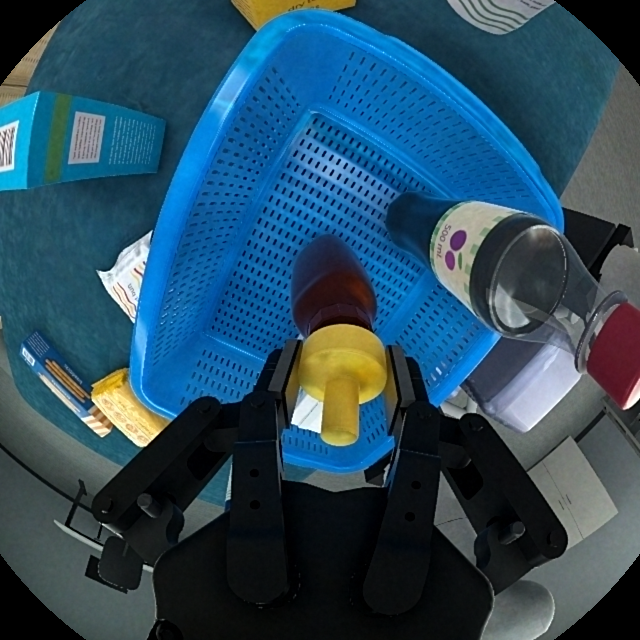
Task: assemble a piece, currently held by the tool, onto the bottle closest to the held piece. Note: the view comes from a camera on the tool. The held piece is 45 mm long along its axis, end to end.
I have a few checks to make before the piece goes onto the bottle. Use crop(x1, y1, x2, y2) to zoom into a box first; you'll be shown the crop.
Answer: crop(240, 270, 450, 480)
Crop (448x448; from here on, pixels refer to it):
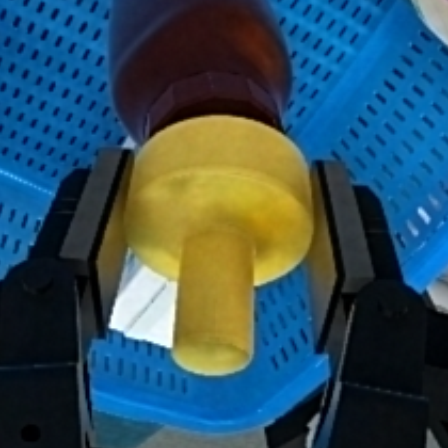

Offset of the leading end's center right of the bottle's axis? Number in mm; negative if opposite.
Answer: -0.6

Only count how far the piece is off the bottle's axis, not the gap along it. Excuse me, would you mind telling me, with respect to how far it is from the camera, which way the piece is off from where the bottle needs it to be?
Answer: Too far from the camera

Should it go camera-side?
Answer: Yes.

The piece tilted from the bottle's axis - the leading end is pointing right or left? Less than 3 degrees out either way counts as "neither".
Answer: Right

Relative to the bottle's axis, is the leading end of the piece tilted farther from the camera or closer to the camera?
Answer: Closer
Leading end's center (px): (220, 183)
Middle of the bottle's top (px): (217, 155)
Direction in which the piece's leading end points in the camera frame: [0.09, -0.62, 0.78]
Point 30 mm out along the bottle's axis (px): (235, 241)
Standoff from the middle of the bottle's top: 7.4 mm
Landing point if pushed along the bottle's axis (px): (216, 164)
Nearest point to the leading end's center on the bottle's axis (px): (221, 174)
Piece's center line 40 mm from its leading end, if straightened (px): (247, 316)
